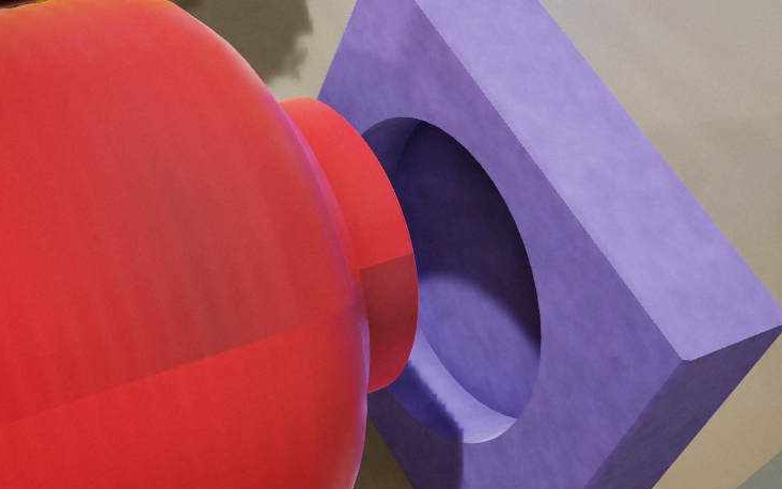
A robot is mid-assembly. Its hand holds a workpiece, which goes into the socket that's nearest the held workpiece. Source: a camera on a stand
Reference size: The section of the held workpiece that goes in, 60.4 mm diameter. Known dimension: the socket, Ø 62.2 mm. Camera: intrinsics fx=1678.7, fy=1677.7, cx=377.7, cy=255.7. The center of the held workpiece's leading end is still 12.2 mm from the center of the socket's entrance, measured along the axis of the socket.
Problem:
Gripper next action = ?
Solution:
Tilt the workpiece's rear end 3° towards the camera, pivoting on its leading end. Shift the workpiece 11.9 mm down in the image and 7.9 mm towards the camera. Then push it straight in.

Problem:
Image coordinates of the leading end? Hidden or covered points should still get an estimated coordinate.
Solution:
(335, 245)

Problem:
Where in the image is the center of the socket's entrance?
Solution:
(429, 283)

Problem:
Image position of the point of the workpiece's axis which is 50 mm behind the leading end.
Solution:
(86, 321)

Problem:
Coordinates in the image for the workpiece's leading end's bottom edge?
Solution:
(381, 390)

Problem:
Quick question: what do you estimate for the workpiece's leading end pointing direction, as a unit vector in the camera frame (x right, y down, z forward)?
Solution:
[0.83, -0.26, 0.49]

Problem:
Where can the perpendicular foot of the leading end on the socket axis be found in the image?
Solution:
(375, 300)

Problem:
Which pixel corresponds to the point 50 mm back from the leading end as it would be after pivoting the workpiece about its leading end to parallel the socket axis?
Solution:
(91, 317)

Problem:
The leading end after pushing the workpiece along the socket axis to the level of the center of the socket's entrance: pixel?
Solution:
(388, 229)
